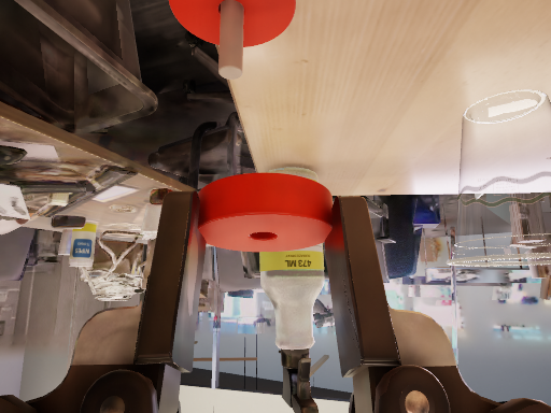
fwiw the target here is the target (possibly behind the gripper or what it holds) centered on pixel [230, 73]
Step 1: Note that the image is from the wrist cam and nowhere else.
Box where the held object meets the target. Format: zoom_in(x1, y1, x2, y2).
zoom_in(100, 0, 400, 300)
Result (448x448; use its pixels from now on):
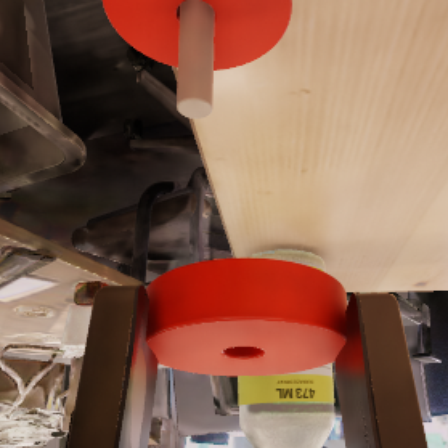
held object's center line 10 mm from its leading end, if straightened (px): [245, 353]
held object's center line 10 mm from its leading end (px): [246, 351]
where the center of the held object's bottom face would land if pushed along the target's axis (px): [245, 123]
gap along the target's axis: 35.9 mm
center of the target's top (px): [194, 110]
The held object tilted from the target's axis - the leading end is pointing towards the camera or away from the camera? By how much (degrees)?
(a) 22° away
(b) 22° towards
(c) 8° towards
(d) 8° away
d
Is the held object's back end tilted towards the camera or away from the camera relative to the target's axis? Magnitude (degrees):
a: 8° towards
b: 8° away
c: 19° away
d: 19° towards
a
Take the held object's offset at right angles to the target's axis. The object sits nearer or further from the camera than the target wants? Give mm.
Further, 4.0 mm.
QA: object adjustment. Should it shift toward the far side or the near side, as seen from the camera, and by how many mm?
Near side, 4.0 mm
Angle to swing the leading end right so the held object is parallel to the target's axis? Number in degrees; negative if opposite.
0
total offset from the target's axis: 10.7 mm
